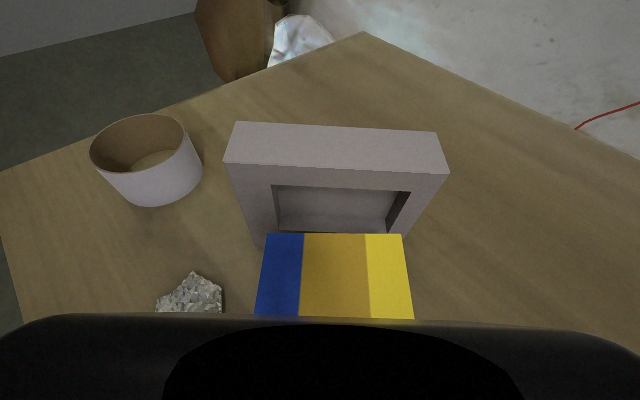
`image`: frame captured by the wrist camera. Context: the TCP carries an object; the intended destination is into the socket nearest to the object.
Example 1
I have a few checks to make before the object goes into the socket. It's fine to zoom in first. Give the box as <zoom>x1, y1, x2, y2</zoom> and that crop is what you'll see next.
<zoom>220, 110, 460, 350</zoom>
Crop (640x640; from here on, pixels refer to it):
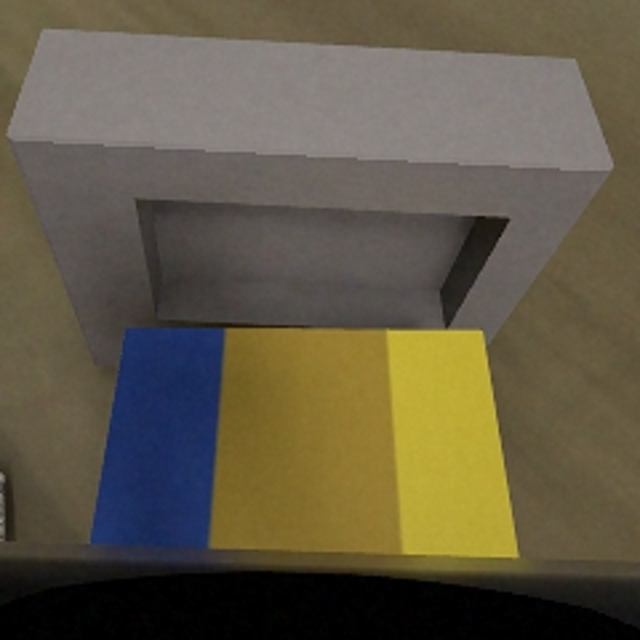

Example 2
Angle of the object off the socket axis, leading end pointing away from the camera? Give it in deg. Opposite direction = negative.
-1

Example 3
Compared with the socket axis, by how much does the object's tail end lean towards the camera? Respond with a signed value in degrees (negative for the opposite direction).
-1

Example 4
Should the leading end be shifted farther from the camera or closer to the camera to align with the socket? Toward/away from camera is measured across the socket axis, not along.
closer

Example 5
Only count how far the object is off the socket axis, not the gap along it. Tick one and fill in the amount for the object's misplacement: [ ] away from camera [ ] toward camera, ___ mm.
Away from camera, 21.1 mm

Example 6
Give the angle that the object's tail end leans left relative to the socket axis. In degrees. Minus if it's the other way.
0

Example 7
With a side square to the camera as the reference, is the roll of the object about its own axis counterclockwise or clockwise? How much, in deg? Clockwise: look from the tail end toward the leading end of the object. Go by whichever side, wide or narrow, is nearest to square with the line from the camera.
counterclockwise, 1°

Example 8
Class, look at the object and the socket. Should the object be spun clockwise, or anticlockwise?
clockwise

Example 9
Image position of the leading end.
(302, 374)

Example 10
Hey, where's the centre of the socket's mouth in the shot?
(311, 275)

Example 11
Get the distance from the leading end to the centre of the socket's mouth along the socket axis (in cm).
1.83 cm

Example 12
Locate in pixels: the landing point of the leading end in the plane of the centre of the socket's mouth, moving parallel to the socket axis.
(302, 314)
